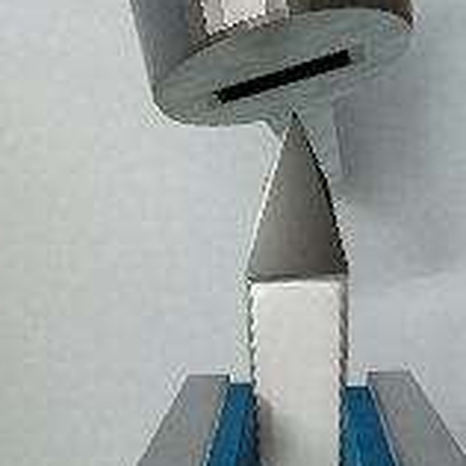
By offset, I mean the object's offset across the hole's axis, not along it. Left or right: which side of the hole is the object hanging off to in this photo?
right
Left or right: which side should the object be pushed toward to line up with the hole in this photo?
left
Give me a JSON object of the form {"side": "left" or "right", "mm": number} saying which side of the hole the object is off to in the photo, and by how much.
{"side": "right", "mm": 0.8}
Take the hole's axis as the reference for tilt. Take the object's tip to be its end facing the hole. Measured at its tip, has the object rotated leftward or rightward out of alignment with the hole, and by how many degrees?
Rightward, 11°
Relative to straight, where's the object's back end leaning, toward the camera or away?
It's leaning away from the camera.
